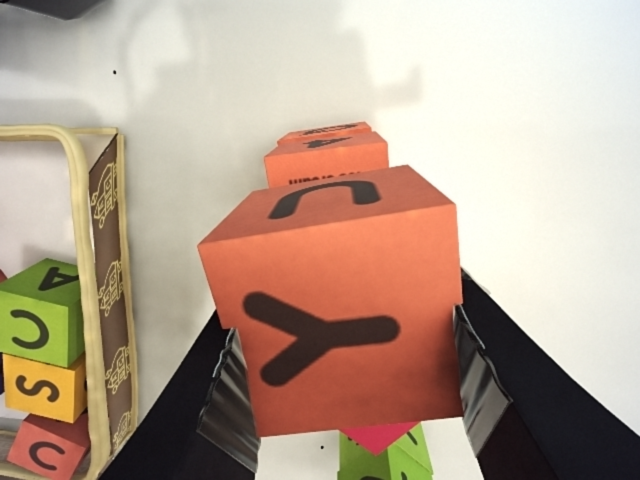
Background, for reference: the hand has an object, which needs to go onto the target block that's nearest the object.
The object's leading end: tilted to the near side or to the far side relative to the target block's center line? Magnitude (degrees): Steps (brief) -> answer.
If it were straight, the object would be seen about 23° from end-on
It's seen about 21° from end-on
Its back end leans 23 - 21 = 2° to the near side, so its leading end points to the far side
So: 2° to the far side
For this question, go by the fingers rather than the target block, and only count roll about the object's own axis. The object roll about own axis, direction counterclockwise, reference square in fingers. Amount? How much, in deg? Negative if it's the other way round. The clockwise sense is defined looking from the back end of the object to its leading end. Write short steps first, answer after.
Across its leading end, its midline runs from (269, 261) to (416, 239)
Square in the fingers, that would run from (268, 260) to (416, 241)
So it's rolled about 1° counterclockwise
So: 1
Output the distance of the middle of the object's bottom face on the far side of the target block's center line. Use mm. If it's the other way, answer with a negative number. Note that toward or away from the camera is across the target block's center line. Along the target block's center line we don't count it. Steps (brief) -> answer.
Leading end at (341, 250), target block at (331, 209)
Gap along the axis ≈ 34.8 mm
Pushed straight on, it lands at (340, 218)
Its miss has a component of 9.2 px to the far side
Scale that way ≈ 2.3 px/mm
Offset = 9.2 / 2.3 = 4.0 mm
So: 4.0
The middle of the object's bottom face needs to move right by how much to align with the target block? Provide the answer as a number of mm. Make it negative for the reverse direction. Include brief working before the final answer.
Leading end at (341, 250), target block at (331, 209)
Gap along the axis ≈ 34.8 mm
Pushed straight on, it lands at (340, 218)
Its miss has a component of 9.3 px right
Scale that way ≈ 2.4 px/mm
Offset = 9.3 / 2.4 = 3.9 mm
So: -3.9
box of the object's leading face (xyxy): [251, 163, 423, 324]
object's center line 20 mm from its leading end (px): (341, 276)
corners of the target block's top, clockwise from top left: (262, 156), (388, 140), (395, 258), (282, 269)
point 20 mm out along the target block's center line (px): (330, 224)
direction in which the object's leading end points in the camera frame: [0.05, -0.34, 0.94]
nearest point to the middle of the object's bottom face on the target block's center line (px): (329, 239)
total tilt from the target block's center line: 1°
